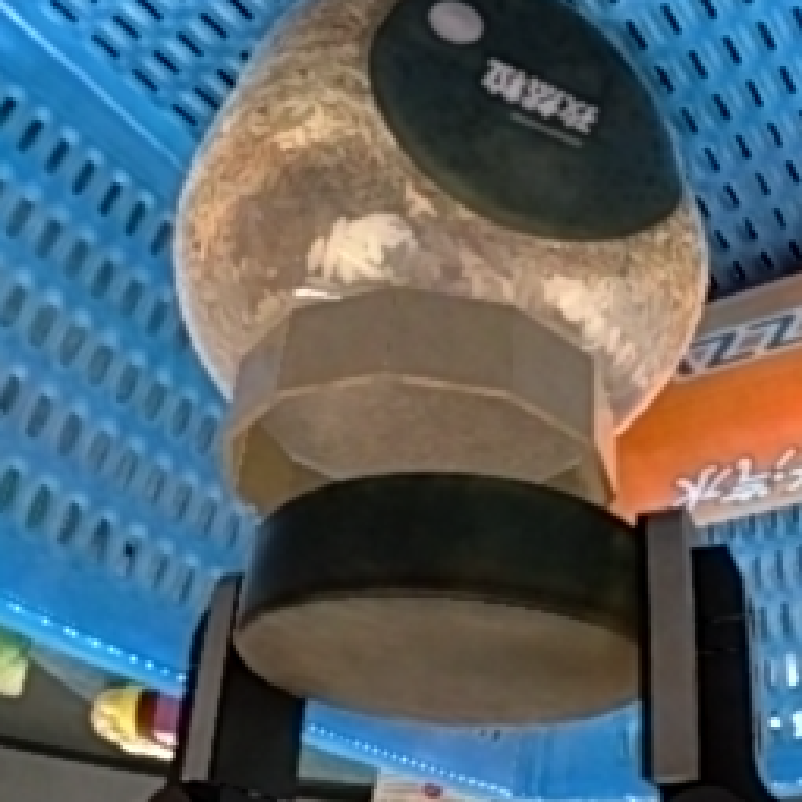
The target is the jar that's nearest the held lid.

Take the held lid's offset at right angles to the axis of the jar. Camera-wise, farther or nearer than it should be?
Farther
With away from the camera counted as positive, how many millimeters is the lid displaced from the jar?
14.7 mm
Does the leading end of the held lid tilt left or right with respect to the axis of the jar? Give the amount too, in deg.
0°
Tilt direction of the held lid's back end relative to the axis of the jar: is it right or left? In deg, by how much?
0°
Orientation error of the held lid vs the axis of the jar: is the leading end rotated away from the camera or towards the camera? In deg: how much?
Away, 1°
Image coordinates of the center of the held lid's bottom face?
(456, 573)
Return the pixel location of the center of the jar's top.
(414, 493)
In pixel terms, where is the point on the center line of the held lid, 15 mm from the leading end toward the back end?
(448, 662)
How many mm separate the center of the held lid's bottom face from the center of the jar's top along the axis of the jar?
5.9 mm
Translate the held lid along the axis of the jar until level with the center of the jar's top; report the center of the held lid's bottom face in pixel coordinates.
(458, 541)
